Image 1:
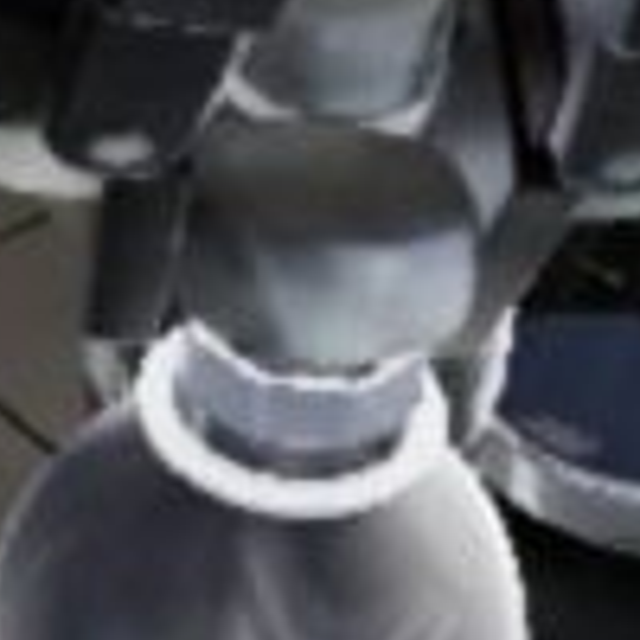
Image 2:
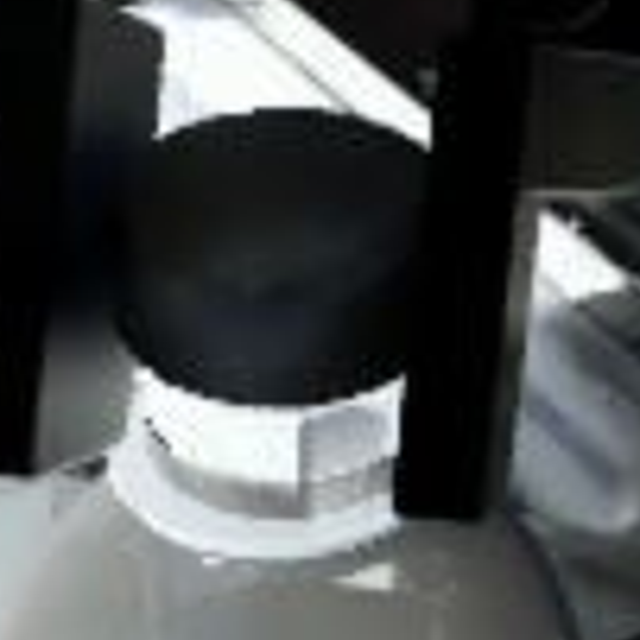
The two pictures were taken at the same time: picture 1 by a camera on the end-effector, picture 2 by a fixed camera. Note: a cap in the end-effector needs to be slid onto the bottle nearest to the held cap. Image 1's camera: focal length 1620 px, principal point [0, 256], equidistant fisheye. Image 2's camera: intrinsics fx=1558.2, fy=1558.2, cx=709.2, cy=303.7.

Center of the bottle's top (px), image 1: [307, 312]
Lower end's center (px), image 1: [312, 282]
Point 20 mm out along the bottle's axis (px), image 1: [333, 134]
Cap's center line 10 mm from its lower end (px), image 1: [326, 187]
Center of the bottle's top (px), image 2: [289, 338]
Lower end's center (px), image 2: [291, 297]
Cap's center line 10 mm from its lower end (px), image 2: [284, 205]
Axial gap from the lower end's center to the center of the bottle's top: 4.0 mm
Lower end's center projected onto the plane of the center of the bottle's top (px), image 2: [291, 335]
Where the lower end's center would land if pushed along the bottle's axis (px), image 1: [307, 316]
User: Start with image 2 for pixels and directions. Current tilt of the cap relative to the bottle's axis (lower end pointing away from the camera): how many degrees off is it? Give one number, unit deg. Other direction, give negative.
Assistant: 7
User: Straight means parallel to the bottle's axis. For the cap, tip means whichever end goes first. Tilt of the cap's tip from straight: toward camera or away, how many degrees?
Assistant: Away, 7°
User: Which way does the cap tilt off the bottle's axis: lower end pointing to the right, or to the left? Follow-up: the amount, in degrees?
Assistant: Right, 3°
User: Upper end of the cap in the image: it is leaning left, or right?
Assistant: left
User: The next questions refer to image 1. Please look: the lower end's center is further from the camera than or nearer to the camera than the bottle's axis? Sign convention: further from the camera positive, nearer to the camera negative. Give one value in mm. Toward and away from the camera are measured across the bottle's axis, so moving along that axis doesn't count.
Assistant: -0.6
